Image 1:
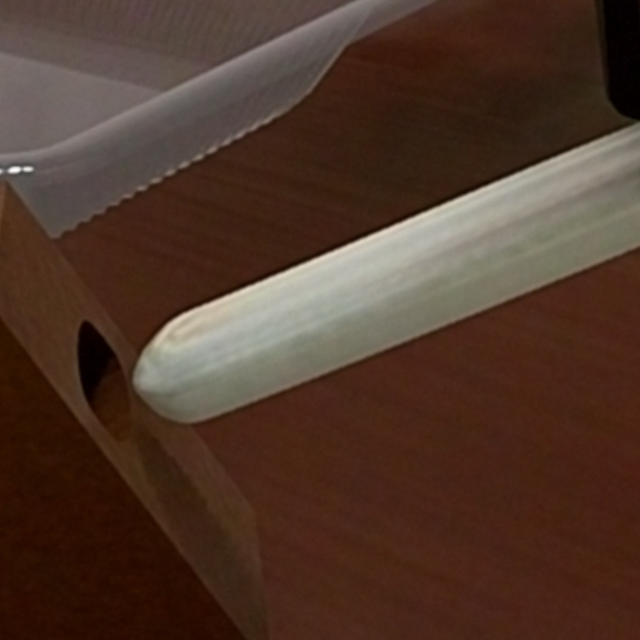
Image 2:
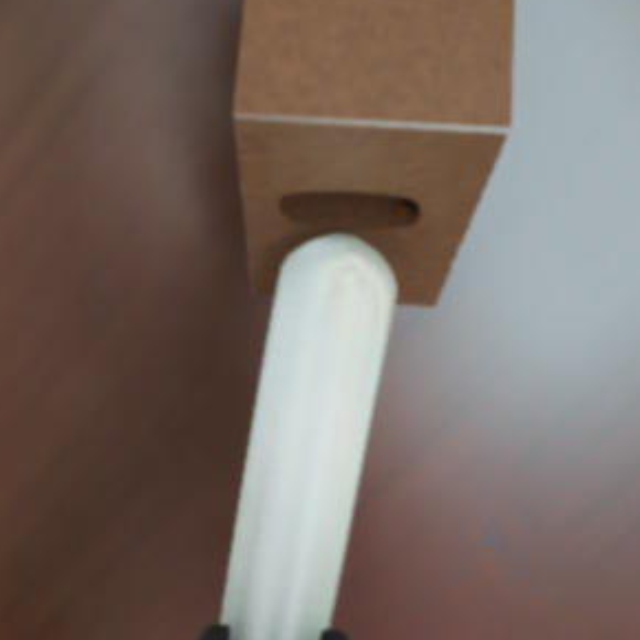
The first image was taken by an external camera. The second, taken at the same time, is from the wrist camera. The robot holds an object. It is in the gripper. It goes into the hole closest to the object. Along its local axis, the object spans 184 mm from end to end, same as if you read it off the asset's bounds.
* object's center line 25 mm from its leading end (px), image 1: [342, 304]
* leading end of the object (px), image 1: [141, 386]
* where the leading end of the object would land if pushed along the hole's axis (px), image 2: [347, 219]
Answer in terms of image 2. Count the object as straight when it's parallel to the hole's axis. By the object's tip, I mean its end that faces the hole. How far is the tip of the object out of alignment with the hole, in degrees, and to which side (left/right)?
6 degrees, right
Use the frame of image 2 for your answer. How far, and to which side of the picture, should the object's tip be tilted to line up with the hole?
6° to the left
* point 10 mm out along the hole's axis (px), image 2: [344, 274]
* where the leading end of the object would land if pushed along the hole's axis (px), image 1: [117, 398]
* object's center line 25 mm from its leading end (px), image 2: [315, 399]
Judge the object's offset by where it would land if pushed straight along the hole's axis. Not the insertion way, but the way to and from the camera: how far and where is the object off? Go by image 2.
2.7 mm too far from the camera
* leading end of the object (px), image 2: [346, 239]
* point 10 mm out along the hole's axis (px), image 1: [179, 345]
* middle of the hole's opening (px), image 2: [349, 211]
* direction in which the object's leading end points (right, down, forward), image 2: [0.20, -0.96, 0.21]
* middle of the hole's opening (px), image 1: [104, 381]
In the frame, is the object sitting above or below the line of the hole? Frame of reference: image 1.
Below
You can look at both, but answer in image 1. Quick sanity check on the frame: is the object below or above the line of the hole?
Below
